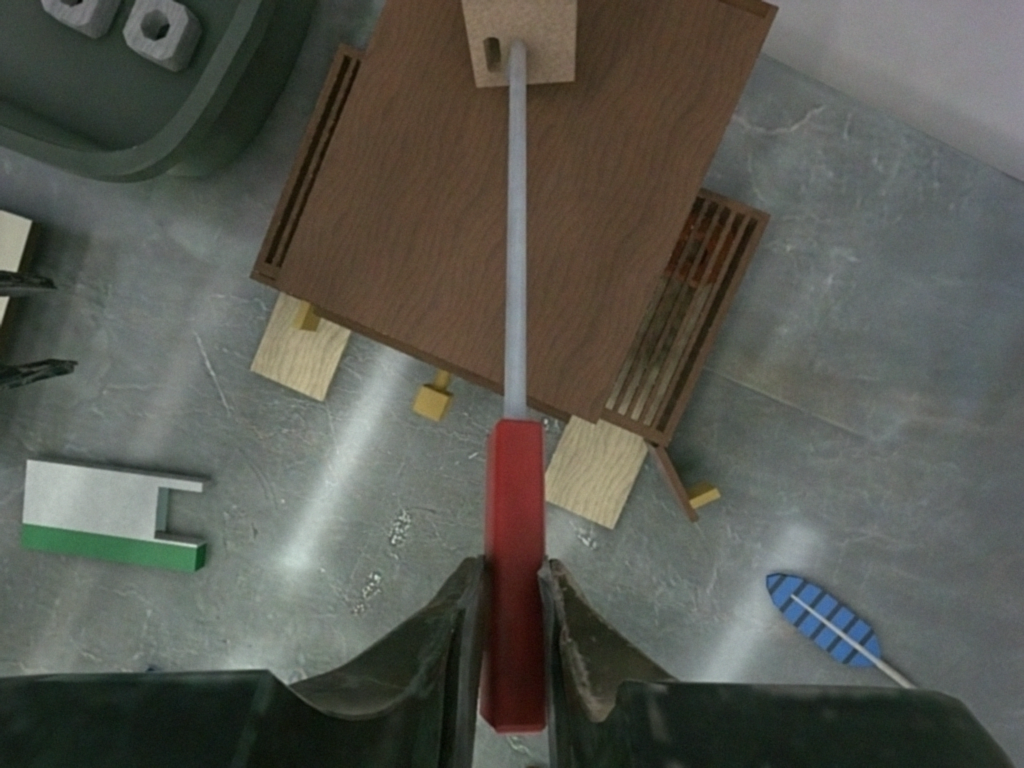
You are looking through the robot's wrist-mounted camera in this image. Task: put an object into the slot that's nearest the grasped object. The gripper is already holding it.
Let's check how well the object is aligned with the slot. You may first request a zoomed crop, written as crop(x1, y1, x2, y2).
crop(430, 20, 620, 210)
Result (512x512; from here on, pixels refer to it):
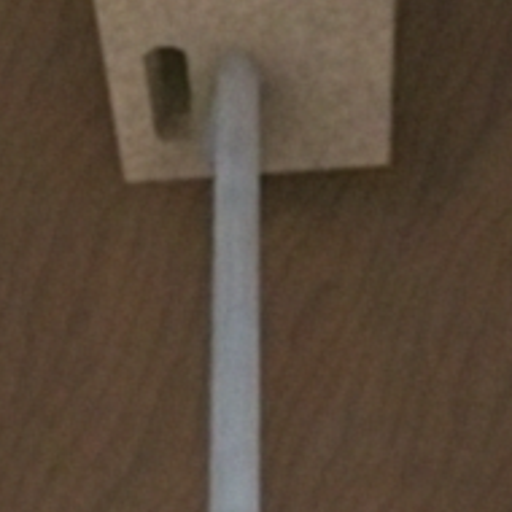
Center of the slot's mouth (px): [169, 95]
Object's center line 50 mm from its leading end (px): [228, 333]
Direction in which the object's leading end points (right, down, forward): [0.01, -0.91, 0.41]
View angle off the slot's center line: 40 degrees
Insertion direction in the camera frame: [0.00, -0.95, 0.32]
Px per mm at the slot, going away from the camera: 5.6
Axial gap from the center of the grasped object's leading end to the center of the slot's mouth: 2.9 mm
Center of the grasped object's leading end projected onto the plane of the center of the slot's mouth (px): [230, 90]

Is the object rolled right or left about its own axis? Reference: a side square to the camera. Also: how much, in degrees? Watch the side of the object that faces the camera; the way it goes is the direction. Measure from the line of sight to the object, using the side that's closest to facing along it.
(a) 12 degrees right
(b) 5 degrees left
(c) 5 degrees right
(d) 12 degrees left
a

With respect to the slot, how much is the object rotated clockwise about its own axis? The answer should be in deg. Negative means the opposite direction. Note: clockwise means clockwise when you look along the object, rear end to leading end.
17

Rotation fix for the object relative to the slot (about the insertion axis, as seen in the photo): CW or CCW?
CCW

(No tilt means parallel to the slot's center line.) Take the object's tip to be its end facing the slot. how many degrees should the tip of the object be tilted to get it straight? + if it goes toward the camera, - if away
+6°

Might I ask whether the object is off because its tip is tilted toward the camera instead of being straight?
No

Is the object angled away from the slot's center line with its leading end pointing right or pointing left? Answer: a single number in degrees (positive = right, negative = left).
1
